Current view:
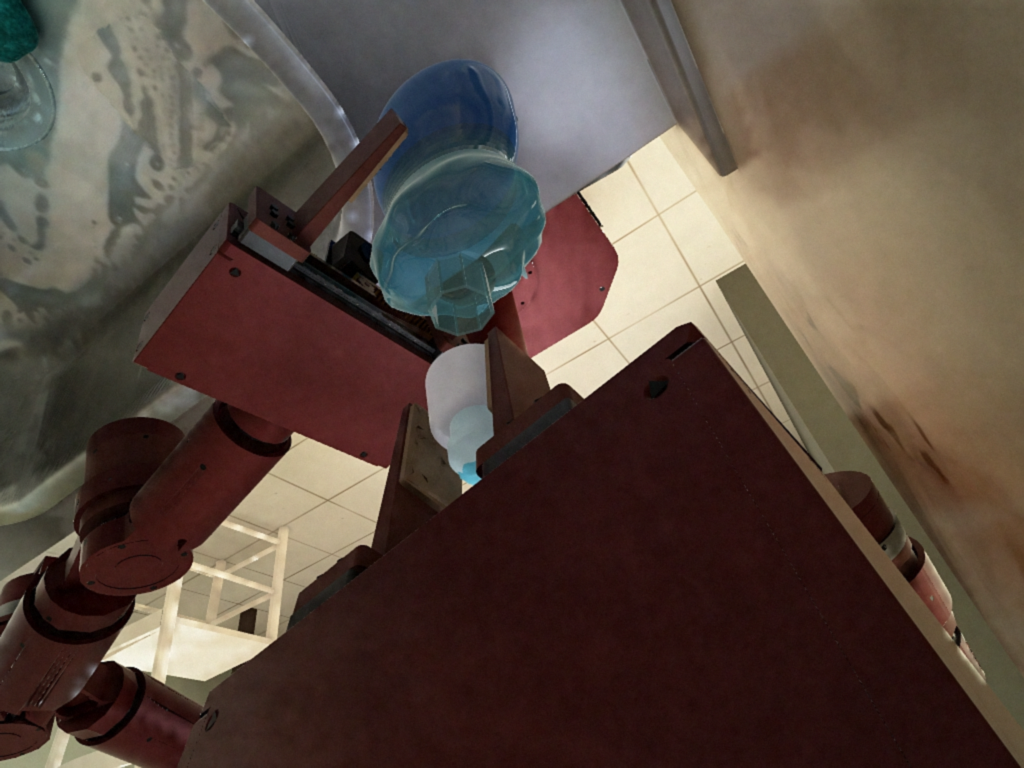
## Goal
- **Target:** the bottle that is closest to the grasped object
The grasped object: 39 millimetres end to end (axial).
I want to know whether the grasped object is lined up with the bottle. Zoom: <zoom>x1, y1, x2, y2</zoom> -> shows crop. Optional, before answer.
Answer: <zoom>350, 230, 640, 520</zoom>
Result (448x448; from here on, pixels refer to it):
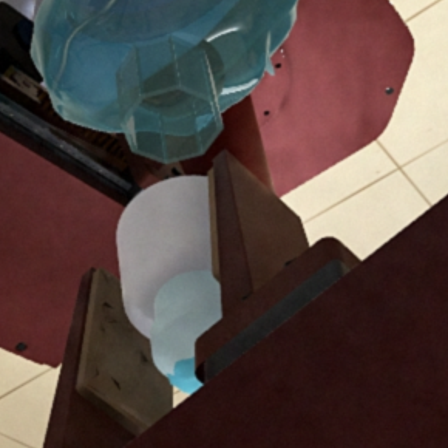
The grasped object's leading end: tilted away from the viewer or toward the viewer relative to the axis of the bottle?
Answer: away
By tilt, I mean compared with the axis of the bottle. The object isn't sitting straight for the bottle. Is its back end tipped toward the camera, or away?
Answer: Toward
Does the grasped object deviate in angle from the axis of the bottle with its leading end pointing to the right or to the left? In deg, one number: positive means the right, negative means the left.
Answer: -1
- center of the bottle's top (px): (172, 125)
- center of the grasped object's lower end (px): (187, 233)
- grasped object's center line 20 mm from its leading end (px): (198, 294)
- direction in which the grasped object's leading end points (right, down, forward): [-0.17, -0.62, 0.77]
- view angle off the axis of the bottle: 41 degrees
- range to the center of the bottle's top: 22.7 cm
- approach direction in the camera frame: [-0.16, -0.73, 0.66]
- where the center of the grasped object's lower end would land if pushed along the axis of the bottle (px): (170, 124)
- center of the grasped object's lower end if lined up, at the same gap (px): (189, 234)
